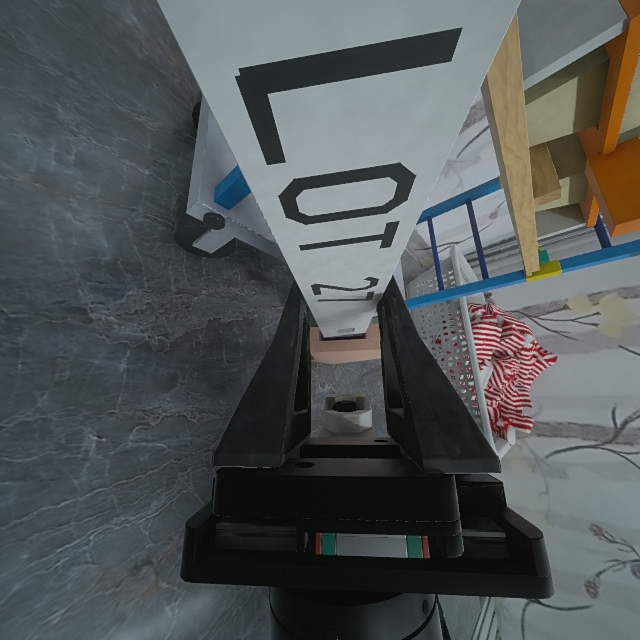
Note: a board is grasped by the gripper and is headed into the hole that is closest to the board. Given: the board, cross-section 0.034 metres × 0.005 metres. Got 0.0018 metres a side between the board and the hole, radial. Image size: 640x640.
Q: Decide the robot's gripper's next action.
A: Tilt the board's tail end 5 degrees toward the top of the picture, pivoting on its leading end. Twist it 4 degrees clockwise, as seen from its tail end. Shift the board 1.6 mm to the left. Then push it straight in.
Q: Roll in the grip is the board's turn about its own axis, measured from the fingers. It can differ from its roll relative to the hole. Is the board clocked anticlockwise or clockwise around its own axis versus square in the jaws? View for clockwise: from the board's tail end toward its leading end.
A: anticlockwise
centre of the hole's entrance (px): [342, 334]
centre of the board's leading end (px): [344, 332]
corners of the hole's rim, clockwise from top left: [320, 331], [364, 328], [365, 338], [320, 340]
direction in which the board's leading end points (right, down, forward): [0.09, 0.21, 0.97]
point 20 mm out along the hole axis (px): [341, 328]
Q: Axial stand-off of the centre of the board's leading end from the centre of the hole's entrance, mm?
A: Unclear from nearly end-on: about 0 to 14 mm. A look from the side would help.
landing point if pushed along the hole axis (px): [344, 335]
